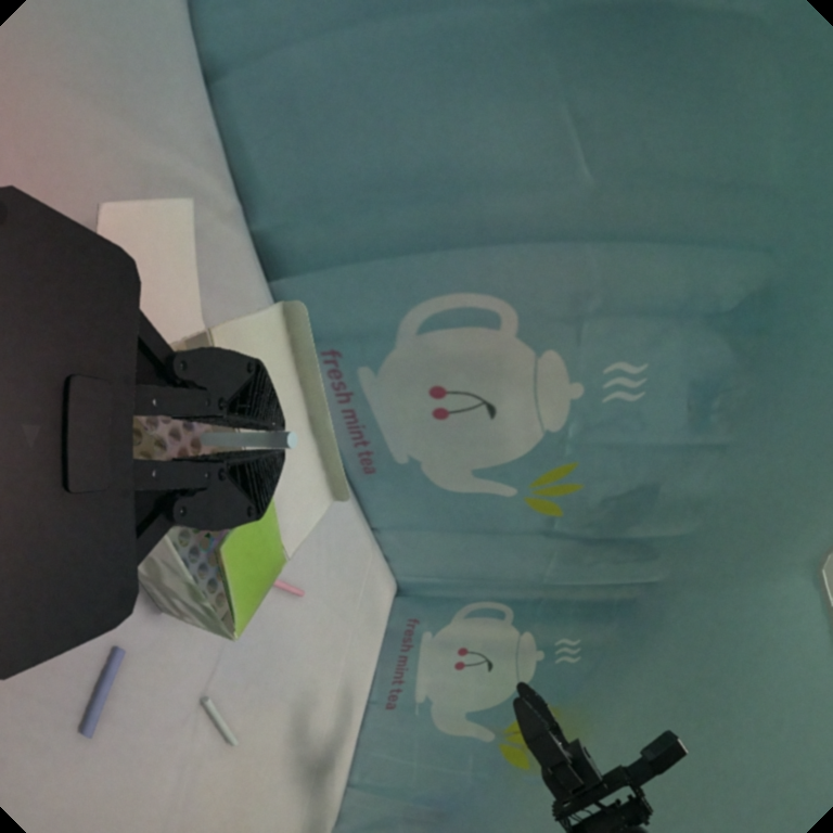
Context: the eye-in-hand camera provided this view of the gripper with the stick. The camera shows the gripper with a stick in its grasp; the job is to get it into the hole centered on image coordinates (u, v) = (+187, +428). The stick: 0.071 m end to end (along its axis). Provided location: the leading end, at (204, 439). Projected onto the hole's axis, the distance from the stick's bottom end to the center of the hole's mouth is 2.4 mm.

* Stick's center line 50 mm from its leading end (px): (262, 439)
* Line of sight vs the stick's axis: 39°
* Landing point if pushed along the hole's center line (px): (201, 438)
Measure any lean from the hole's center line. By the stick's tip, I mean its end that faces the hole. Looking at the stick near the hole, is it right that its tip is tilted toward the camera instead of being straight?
No
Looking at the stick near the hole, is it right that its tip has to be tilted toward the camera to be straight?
Yes
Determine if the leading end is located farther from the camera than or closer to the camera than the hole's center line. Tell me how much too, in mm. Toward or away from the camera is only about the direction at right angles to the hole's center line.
Farther, 12.0 mm
